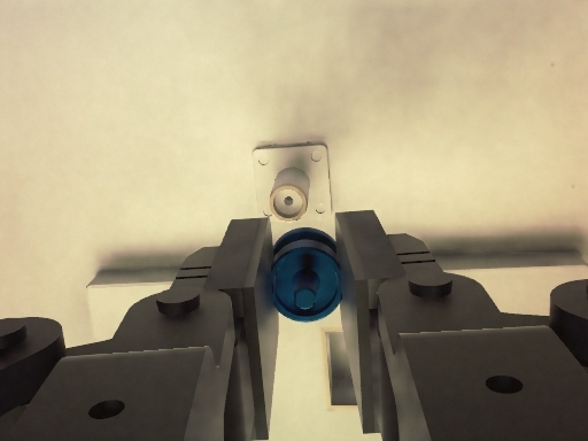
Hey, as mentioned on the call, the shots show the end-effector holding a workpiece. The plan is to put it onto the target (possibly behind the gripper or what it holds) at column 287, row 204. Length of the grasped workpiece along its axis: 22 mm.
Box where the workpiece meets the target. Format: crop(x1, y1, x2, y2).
crop(240, 160, 440, 360)
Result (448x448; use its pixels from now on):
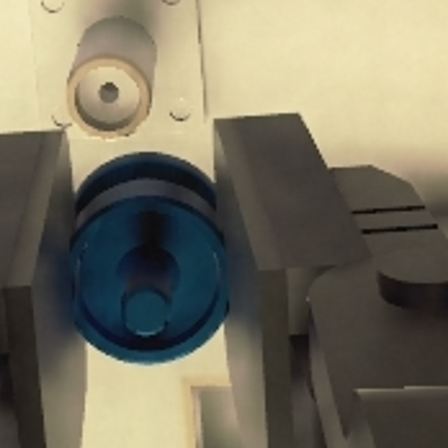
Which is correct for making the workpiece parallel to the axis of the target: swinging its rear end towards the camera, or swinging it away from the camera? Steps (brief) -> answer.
If it were straight, the workpiece would be seen about 22° from end-on
It's seen about 16° from end-on
Its rear end leans 22 - 16 = 6° towards the camera, so its leading end points away from the camera
Answer: away
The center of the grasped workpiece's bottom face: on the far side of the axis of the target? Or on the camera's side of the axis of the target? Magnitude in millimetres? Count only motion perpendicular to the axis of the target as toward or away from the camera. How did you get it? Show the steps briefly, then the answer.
Leading end at [148, 228], target at [106, 99]
Gap along the axis ≈ 13.0 mm
Pushed straight on, it lands at [156, 177]
Its miss has a component of 64.7 px away from the camera
Scale that way ≈ 10.15 px/mm
Offset = 64.7 / 10.15 = 6.4 mm
Answer: far side, 6.4 mm
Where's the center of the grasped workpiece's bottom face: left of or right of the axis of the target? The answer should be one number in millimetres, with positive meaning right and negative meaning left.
+6.1
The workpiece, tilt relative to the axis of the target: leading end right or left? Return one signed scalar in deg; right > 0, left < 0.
-2
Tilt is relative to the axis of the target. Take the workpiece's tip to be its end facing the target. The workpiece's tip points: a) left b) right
a
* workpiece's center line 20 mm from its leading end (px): [149, 302]
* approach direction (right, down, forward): [0.08, -0.31, 0.95]
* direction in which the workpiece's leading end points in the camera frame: [0.02, -0.21, 0.98]
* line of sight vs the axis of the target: 18°
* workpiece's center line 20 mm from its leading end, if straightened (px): [132, 330]
